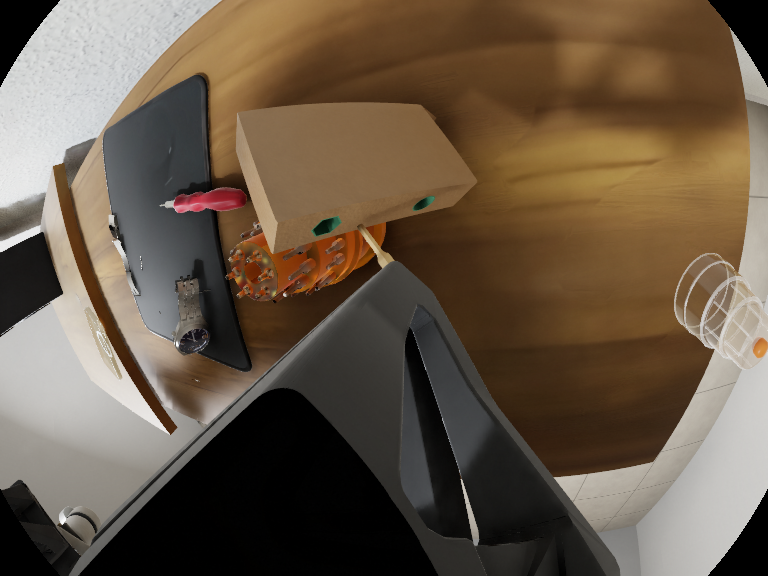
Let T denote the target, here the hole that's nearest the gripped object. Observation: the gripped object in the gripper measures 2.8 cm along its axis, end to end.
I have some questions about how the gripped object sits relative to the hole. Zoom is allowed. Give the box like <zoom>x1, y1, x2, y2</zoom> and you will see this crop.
<zoom>280, 180, 400, 300</zoom>
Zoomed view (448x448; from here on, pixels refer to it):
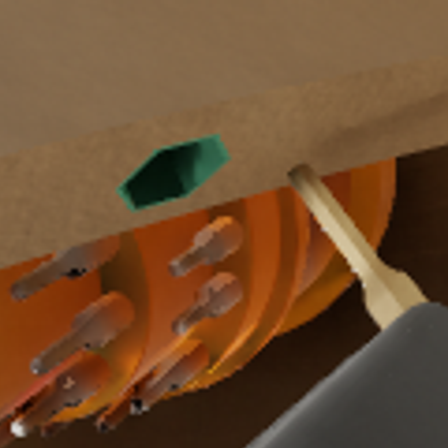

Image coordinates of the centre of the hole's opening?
(173, 173)

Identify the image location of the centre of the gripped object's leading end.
(293, 165)

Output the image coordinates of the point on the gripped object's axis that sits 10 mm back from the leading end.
(377, 280)

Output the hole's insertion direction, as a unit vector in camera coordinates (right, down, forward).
[-0.45, -0.88, 0.16]

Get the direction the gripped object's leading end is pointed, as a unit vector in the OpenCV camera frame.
[-0.59, -0.81, 0.00]

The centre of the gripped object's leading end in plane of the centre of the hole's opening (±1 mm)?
Yes

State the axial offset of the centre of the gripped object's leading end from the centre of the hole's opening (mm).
1 mm

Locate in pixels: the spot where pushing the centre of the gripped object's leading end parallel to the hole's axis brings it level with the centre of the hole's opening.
(290, 159)

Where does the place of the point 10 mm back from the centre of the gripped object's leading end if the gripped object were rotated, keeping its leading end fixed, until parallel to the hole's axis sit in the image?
(356, 288)

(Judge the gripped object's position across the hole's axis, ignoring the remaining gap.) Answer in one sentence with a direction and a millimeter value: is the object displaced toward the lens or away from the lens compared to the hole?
It is displaced 7 mm away from the lens.

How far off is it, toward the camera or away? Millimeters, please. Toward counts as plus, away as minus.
-7 mm

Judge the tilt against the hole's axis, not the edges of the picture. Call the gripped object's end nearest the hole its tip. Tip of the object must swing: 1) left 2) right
2
